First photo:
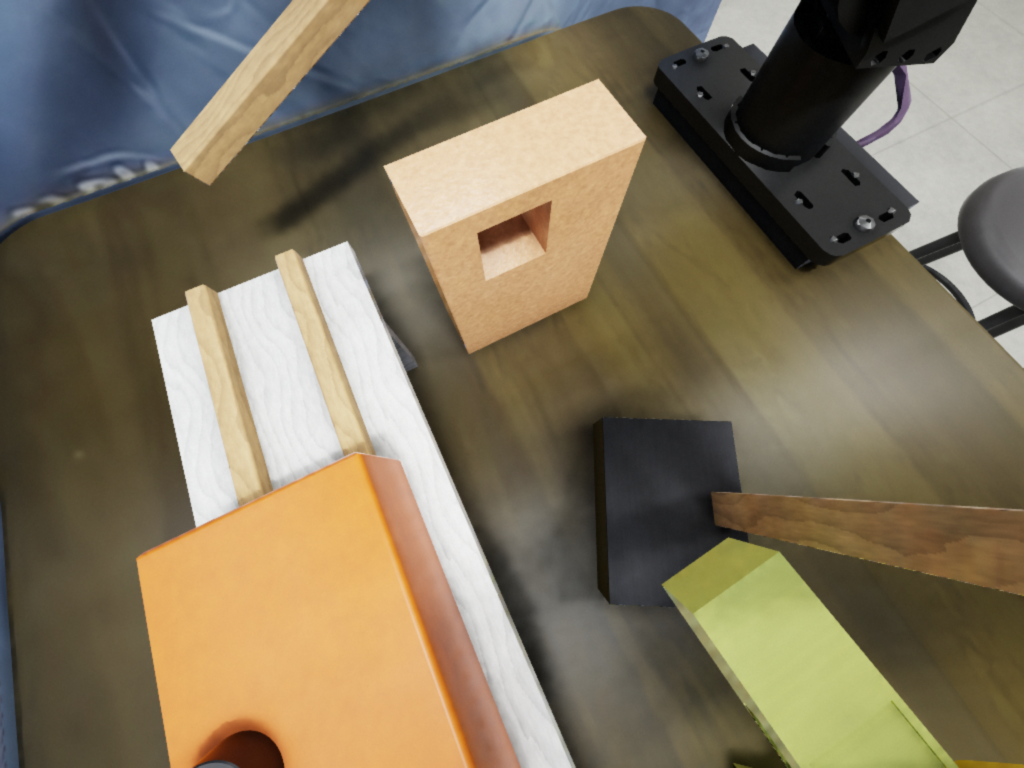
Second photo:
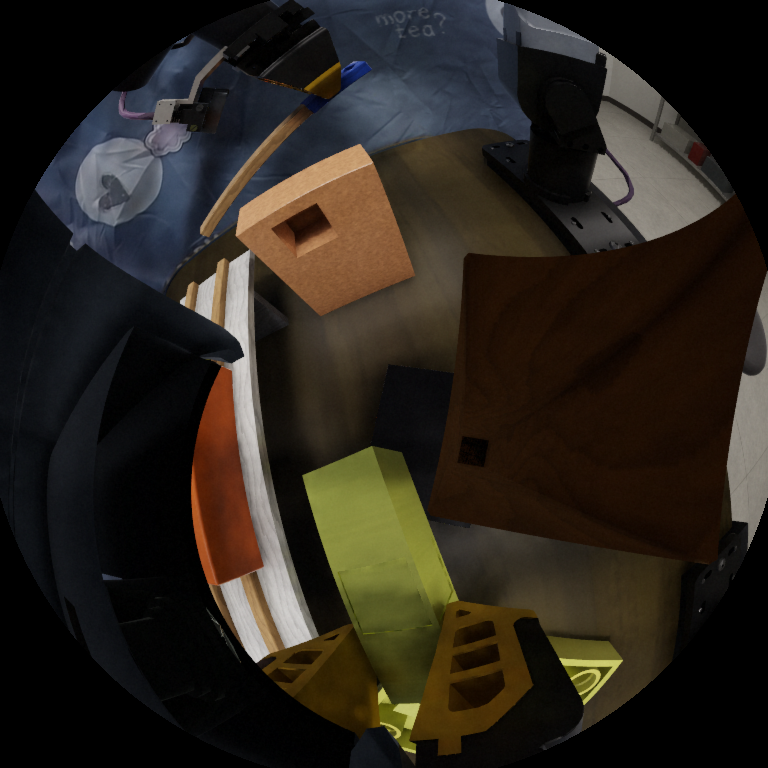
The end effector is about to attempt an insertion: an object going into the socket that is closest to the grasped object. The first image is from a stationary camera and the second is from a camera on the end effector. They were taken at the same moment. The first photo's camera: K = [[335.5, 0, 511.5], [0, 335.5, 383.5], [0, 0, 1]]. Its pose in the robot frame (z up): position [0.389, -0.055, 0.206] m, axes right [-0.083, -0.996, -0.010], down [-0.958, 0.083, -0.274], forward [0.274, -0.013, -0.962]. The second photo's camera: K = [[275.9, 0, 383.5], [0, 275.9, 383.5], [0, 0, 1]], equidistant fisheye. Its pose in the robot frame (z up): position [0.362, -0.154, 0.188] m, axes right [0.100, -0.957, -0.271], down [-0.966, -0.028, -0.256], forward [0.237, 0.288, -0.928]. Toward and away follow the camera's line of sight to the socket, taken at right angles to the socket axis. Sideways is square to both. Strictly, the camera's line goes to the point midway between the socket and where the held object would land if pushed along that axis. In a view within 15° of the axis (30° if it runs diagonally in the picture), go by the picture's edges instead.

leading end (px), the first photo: (713, 570)
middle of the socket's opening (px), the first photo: (515, 244)
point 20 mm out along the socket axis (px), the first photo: (538, 281)
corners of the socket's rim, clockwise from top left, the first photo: (477, 233), (552, 200), (545, 253), (485, 281)
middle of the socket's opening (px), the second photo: (305, 232)
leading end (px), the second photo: (355, 463)
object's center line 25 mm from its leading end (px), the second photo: (376, 525)
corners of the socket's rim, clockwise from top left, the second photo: (270, 228), (316, 203), (338, 236), (297, 258)
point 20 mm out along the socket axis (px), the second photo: (309, 251)
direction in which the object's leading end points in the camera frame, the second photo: [-0.33, -0.84, 0.42]
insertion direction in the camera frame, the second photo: [-0.27, -0.91, 0.33]
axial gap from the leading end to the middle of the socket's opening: 137.0 mm
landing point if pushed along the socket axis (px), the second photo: (306, 232)
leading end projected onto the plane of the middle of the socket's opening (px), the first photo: (515, 244)
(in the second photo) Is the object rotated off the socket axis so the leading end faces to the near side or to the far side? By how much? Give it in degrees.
6.6° to the far side
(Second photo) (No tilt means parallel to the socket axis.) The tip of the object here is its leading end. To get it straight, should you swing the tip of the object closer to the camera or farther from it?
closer
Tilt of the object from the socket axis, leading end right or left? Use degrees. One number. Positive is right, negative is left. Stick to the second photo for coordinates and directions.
-3.0
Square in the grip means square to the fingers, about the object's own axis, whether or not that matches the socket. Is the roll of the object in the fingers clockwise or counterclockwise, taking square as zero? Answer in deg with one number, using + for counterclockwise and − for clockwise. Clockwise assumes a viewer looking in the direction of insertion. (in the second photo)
6.4
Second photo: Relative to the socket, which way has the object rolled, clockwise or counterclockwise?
counterclockwise
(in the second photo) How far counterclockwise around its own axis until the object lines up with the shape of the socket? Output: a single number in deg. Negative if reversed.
-4.4
